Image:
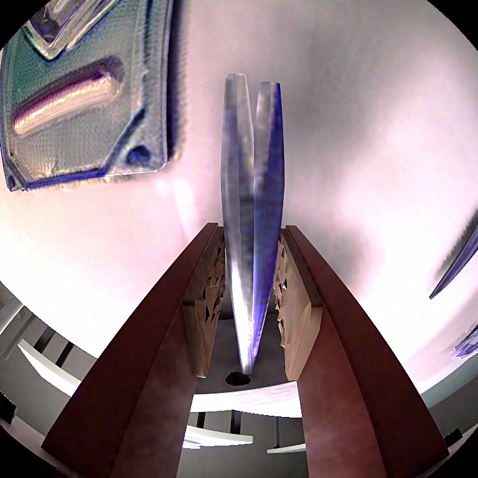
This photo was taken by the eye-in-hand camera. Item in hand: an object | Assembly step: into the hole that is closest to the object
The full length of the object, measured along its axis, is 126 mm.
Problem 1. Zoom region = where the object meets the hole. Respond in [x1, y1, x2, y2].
[190, 330, 290, 430]
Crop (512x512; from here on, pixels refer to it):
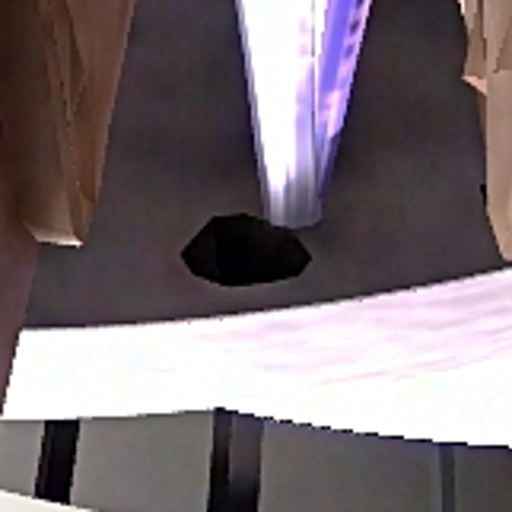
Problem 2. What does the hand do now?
Tilt the object's back end 4° towards the camera, pivoting on its leading end. Move the object 0.005 m left and 0.004 m towards the camera. Then push it straight in.
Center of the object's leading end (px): [293, 216]
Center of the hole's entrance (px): [244, 249]
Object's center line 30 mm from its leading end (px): [299, 47]
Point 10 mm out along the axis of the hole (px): [242, 209]
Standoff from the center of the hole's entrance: 0.000 m
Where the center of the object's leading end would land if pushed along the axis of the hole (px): [293, 217]
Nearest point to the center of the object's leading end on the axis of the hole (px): [244, 248]
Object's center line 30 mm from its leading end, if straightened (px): [299, 69]
